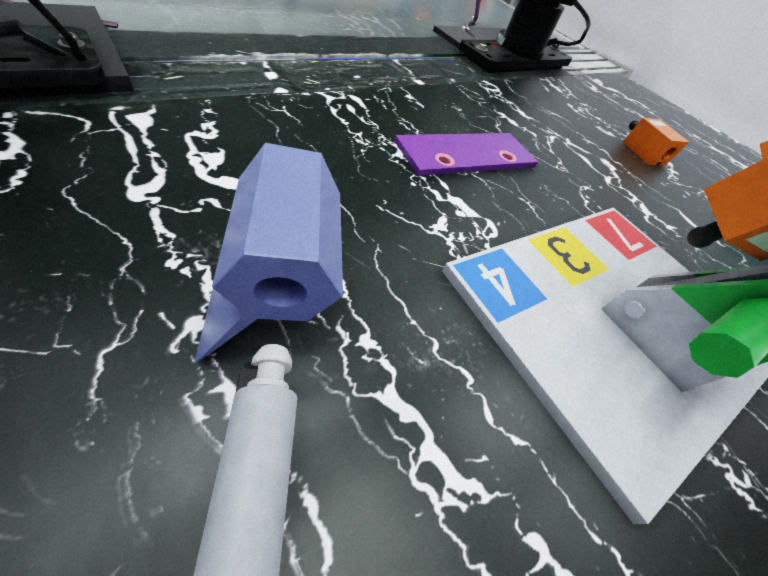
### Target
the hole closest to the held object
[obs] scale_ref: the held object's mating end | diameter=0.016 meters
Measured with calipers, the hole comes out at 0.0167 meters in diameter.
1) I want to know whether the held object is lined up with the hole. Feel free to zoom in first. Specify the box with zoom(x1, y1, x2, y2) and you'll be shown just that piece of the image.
zoom(80, 216, 440, 576)
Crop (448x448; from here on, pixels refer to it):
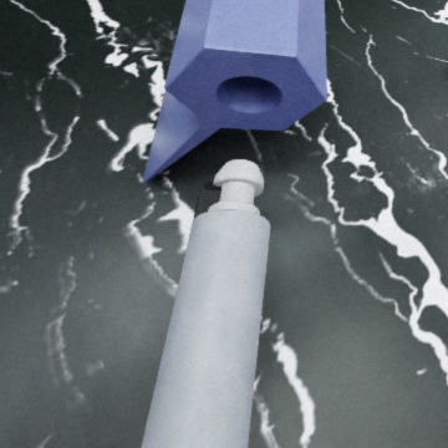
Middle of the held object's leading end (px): (241,166)
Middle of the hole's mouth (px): (249,95)
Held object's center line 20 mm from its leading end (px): (227,252)
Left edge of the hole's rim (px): (215,92)
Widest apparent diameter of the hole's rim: 67 px
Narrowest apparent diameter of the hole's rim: 36 px
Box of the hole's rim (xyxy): [215, 76, 282, 112]
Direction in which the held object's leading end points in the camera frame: [-0.07, -0.76, 0.64]
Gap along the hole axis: 19.3 mm
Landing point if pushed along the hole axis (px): (248,99)

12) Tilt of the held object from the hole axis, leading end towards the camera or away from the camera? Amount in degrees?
4° away

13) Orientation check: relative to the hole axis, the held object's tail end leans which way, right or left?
Left

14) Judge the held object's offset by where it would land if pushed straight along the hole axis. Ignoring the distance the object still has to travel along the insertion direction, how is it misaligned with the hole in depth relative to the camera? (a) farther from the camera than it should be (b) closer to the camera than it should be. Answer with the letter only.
a

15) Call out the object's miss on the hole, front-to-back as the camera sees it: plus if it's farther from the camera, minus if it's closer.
+1.9 mm

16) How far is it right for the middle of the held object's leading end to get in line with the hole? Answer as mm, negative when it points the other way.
0.1
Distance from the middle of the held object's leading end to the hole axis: 1.9 mm
